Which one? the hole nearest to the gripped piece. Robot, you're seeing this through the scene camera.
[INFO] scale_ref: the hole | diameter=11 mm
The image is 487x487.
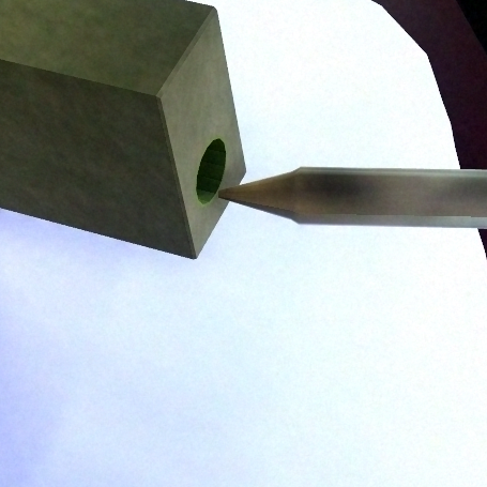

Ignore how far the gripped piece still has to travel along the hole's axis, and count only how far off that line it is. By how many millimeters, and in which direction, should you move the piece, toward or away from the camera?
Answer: 2.6 mm toward the camera

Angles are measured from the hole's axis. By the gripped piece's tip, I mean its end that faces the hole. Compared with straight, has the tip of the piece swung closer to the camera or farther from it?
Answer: closer

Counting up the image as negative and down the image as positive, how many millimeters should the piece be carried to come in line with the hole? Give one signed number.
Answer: -3.3 mm

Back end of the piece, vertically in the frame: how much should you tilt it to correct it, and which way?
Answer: 13°, down

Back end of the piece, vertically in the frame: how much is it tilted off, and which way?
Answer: 13°, up
